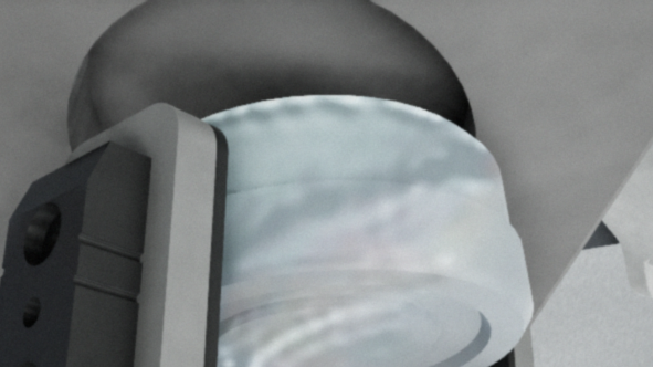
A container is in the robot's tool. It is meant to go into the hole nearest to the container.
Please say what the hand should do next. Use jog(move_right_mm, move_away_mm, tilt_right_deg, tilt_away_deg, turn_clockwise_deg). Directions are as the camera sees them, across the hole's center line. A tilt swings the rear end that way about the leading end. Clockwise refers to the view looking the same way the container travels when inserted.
jog(-5.8, 0.7, -8, -17, 0)
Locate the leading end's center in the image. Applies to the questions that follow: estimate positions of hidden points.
(310, 198)
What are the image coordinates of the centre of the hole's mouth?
(272, 155)
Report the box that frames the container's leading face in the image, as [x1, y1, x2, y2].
[119, 89, 496, 275]
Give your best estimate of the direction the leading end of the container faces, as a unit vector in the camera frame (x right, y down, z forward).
[-0.08, -0.89, 0.44]
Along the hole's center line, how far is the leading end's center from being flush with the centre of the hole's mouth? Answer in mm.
8.6 mm
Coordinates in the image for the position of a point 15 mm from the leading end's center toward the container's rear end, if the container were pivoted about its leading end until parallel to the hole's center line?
(304, 282)
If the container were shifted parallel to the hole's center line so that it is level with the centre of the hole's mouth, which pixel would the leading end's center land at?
(313, 156)
